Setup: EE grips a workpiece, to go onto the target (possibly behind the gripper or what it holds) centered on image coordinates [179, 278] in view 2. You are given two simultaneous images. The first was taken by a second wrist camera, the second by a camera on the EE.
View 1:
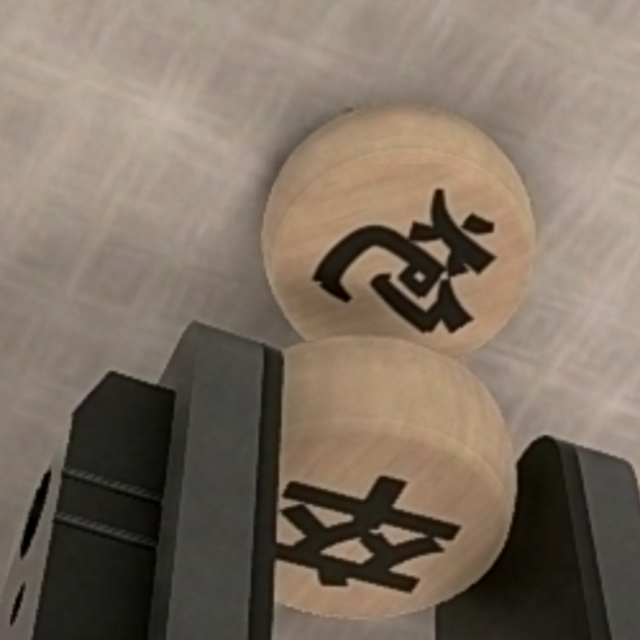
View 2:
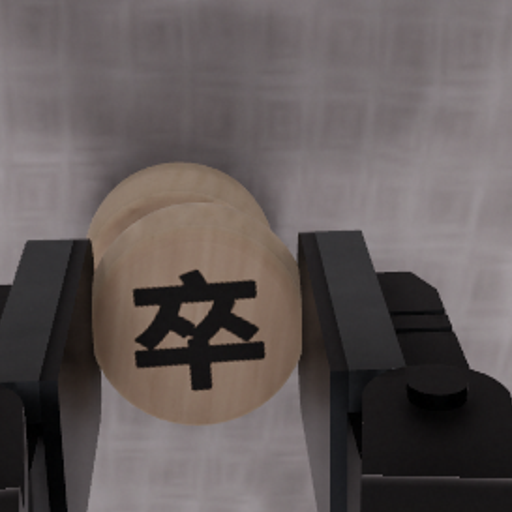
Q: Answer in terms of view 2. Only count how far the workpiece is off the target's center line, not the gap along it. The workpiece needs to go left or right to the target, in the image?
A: Left
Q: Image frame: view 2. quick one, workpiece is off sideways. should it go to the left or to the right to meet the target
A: to the left
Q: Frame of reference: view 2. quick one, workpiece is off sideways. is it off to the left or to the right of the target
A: to the right
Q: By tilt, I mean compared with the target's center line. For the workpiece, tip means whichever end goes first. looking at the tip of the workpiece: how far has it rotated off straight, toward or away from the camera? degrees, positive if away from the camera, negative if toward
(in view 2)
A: +10°
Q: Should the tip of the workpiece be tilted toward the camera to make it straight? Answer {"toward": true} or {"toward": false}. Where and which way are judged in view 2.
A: {"toward": true}
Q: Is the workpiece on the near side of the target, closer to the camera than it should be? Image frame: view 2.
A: Yes
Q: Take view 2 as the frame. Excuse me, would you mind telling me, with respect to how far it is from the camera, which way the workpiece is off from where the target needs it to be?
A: Too near the camera
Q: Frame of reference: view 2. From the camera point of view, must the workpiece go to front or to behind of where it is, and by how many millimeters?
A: To behind, 6.6 mm
